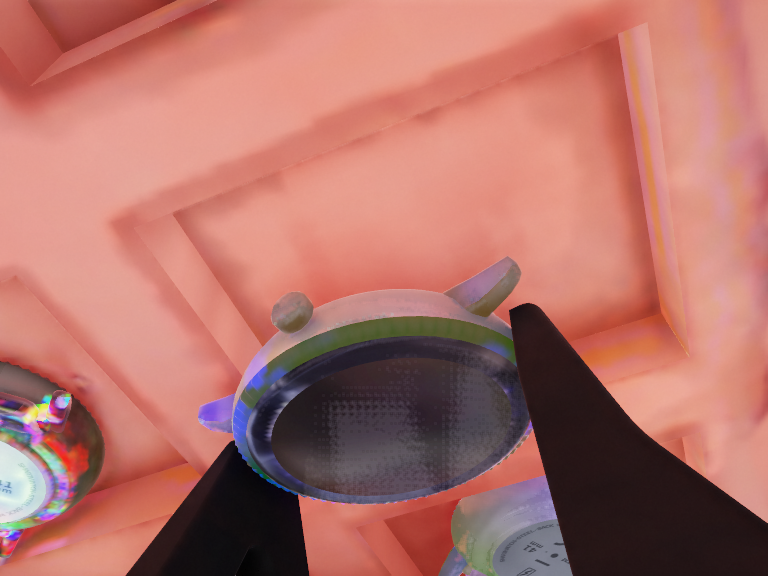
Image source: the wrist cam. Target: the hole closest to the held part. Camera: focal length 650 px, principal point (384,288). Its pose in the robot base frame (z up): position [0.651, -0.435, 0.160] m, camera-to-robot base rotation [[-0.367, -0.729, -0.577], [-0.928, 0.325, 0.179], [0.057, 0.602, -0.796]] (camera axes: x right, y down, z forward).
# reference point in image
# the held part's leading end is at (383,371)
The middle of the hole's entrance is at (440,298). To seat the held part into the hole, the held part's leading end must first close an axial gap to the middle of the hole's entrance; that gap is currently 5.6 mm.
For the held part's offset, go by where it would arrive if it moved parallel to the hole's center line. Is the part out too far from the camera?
Yes
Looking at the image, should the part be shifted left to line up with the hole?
No
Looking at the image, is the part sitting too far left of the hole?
Yes
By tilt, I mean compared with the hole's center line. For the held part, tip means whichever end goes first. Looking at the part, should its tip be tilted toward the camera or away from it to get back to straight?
away
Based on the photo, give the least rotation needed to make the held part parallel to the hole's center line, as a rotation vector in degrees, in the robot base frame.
[-1, 8, 0]
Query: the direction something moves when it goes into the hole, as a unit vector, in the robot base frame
[0.00, 0.00, -1.00]
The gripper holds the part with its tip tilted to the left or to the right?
The tip is tilted to the left.
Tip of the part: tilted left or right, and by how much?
Left by 3°
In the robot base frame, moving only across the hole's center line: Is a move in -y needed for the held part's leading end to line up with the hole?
yes
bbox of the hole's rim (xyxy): [126, 19, 694, 470]
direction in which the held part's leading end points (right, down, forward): [-0.12, -0.69, 0.71]
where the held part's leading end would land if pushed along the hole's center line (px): (381,345)
